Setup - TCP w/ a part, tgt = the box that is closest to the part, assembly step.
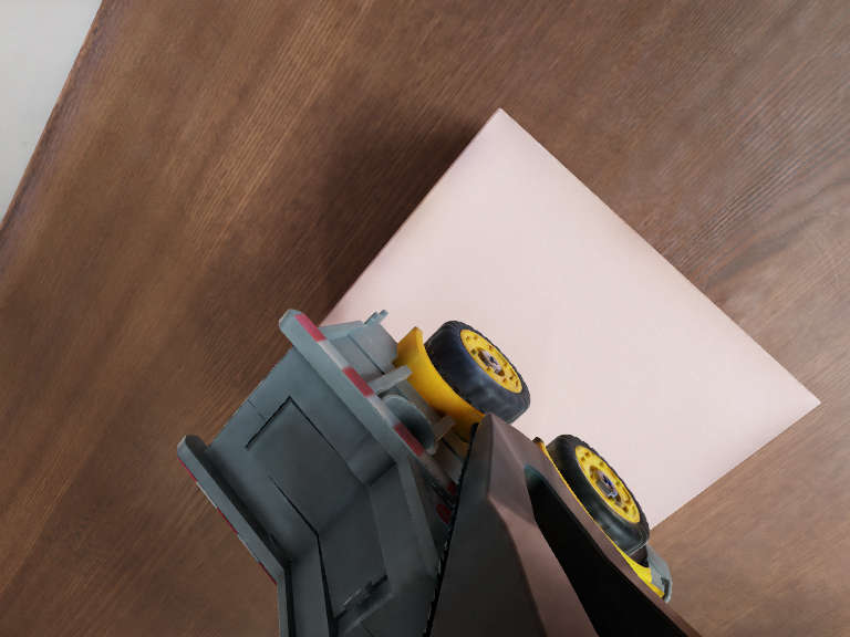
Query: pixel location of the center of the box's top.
[509, 404]

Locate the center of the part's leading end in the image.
[481, 467]

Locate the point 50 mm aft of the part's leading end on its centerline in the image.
[424, 554]

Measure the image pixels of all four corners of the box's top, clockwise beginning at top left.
[499, 105], [824, 403], [516, 631], [251, 405]

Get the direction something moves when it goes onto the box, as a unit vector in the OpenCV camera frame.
[0.17, -0.26, 0.95]

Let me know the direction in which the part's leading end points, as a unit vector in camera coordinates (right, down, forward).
[0.35, -0.10, 0.93]

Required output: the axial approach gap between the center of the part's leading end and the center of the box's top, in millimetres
79 mm

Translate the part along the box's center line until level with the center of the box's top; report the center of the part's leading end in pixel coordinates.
[492, 373]

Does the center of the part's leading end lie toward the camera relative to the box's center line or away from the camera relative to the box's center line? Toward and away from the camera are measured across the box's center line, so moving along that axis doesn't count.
Toward

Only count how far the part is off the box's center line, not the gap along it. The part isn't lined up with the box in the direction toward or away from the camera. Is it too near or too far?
Too near

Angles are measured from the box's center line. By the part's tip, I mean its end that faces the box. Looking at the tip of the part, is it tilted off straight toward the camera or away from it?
Away

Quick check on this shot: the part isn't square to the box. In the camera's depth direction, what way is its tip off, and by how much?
Away from the camera, 8.5°

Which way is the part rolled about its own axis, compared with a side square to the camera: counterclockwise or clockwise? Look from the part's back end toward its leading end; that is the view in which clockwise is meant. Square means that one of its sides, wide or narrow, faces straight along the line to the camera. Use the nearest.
Clockwise

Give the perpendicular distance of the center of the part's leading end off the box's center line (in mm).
17 mm
